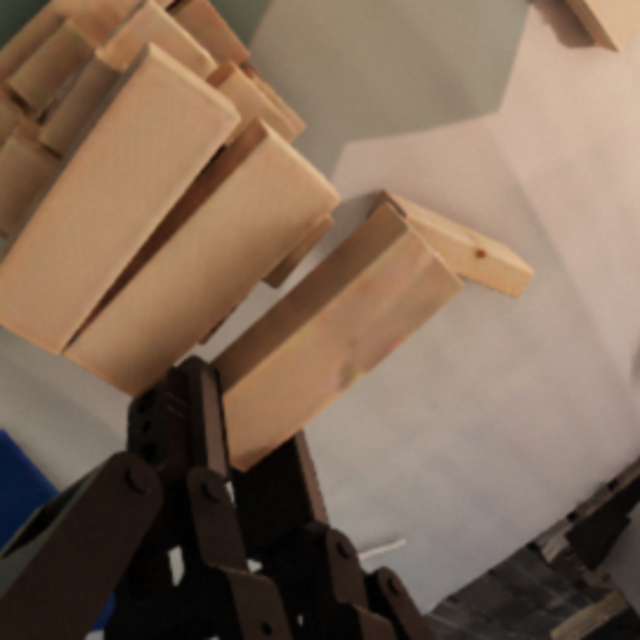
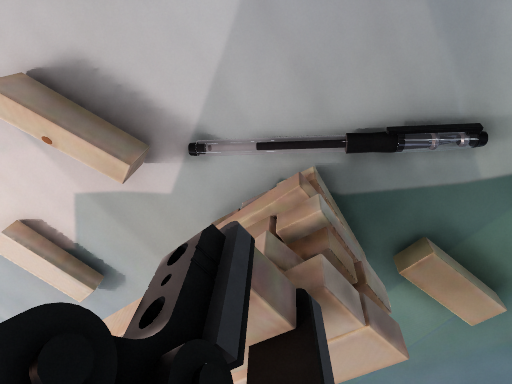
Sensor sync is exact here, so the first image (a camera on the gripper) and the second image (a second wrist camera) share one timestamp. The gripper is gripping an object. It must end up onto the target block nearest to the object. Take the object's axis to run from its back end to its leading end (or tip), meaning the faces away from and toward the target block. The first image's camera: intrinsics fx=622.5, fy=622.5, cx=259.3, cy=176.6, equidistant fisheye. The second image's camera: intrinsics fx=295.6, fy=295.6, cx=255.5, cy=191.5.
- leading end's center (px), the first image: [304, 330]
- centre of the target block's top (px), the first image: [195, 282]
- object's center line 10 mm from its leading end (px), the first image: [314, 354]
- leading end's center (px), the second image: [187, 305]
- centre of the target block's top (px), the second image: [259, 341]
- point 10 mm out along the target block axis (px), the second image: [256, 369]
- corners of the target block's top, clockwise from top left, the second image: [170, 353], [325, 283], [368, 327], [213, 381]
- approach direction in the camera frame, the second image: [0.11, -0.53, 0.84]
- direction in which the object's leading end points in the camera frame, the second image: [0.10, -0.52, 0.85]
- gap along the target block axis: 1 mm
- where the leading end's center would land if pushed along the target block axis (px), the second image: [188, 303]
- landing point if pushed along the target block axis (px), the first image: [303, 328]

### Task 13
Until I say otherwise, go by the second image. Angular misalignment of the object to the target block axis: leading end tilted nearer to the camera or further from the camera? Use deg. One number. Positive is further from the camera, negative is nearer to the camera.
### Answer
0

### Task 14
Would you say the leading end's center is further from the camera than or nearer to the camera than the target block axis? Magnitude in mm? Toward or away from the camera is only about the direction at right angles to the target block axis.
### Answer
14 mm nearer

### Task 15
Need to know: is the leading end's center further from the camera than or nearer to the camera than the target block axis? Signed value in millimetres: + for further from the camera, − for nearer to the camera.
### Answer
-14

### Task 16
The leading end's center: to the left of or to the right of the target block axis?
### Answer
left

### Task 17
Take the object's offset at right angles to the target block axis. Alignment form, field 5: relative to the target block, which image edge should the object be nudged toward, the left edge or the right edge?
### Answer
Right edge

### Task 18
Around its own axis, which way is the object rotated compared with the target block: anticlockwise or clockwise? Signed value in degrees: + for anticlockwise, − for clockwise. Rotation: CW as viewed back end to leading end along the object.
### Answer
-2

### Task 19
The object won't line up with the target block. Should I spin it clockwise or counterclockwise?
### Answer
Spin it 2° counterclockwise.
